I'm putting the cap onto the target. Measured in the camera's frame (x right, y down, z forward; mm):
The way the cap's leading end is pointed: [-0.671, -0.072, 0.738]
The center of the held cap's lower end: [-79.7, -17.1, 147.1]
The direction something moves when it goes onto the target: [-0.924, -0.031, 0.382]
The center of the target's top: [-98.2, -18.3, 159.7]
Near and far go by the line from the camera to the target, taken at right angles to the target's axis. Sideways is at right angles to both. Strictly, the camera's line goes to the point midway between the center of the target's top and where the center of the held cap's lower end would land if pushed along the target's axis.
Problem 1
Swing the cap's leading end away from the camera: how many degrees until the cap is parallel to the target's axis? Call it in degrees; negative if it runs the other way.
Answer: -25

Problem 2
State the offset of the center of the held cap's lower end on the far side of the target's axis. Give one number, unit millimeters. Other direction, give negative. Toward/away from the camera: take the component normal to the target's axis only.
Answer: -4.6

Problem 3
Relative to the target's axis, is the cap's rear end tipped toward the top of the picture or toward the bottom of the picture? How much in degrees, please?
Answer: 1° up
